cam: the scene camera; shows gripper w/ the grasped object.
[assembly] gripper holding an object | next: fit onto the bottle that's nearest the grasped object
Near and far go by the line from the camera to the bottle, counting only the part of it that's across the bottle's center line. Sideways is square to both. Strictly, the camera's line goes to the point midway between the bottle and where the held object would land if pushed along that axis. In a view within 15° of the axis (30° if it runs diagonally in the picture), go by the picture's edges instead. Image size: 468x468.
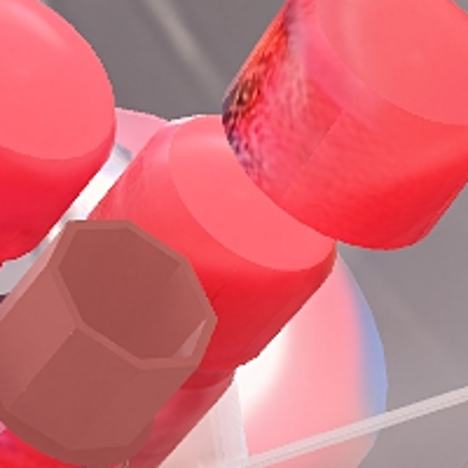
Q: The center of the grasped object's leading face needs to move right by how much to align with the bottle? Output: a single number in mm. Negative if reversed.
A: -7

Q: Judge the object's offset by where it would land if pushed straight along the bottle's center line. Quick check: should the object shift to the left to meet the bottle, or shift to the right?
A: It should shift to the left.
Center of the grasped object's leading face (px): (330,158)
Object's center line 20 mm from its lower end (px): (415,40)
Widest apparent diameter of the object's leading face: 248 px
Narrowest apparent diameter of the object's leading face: 142 px
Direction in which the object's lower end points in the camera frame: [-0.49, 0.66, 0.57]
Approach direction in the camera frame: [-0.54, 0.60, 0.58]

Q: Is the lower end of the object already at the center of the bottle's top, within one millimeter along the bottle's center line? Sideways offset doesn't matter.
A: No
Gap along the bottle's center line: 32 mm
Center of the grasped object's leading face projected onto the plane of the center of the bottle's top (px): (190,319)
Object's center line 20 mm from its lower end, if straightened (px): (424,50)
